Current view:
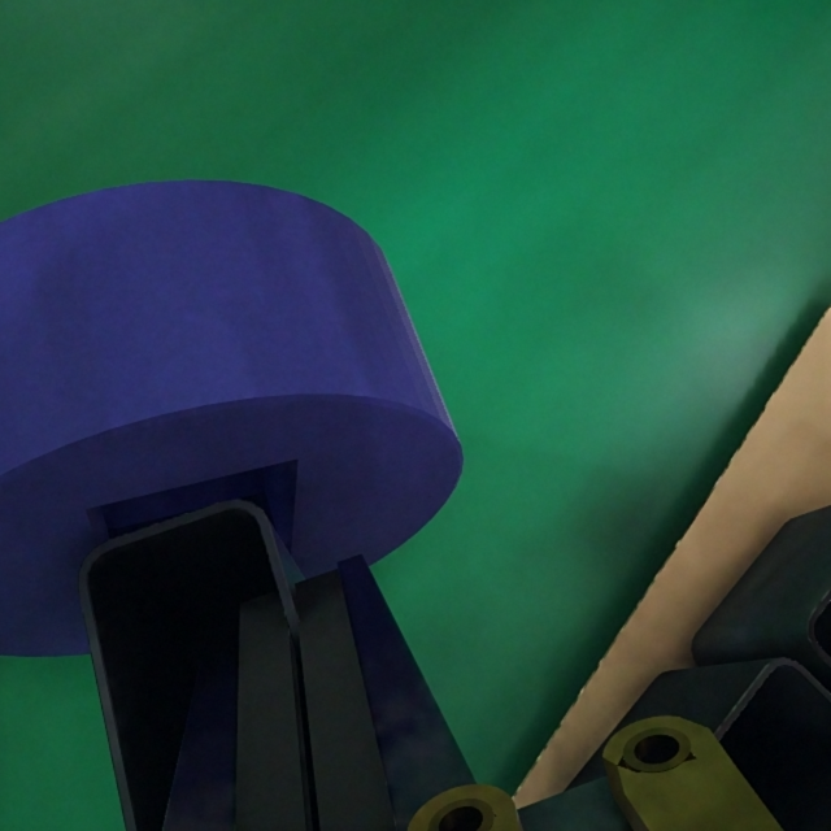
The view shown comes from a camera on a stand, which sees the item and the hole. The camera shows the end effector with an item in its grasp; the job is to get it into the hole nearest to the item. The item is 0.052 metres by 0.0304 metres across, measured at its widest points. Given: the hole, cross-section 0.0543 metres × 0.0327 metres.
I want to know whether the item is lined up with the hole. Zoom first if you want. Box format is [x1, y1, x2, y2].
[10, 310, 420, 720]
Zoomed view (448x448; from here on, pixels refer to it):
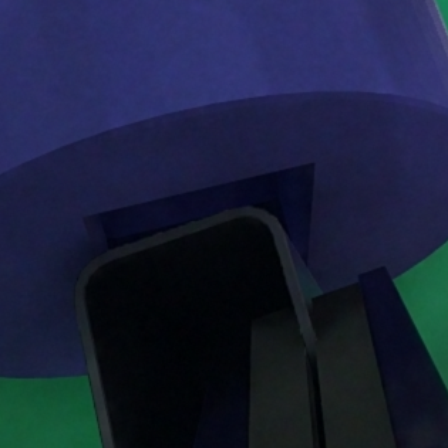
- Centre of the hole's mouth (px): [211, 260]
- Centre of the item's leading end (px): [215, 278]
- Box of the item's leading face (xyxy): [79, 198, 318, 341]
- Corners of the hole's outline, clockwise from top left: [81, 217], [315, 162], [305, 292], [127, 339]
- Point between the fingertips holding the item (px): [327, 365]
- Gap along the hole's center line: 2.0 mm
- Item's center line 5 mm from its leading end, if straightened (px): [223, 307]
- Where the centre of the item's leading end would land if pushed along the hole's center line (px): [213, 267]
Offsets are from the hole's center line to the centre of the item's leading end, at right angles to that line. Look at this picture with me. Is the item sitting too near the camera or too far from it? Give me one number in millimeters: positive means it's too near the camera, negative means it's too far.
-3.2 mm
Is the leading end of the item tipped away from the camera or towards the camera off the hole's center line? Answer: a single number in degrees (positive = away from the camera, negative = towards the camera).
-0.9
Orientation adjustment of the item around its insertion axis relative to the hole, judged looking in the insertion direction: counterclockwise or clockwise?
clockwise
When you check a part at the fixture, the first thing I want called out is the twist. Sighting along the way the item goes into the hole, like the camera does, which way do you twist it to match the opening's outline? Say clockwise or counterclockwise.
clockwise
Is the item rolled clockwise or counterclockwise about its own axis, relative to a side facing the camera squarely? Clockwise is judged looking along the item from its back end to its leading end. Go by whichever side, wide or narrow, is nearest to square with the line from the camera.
Counterclockwise
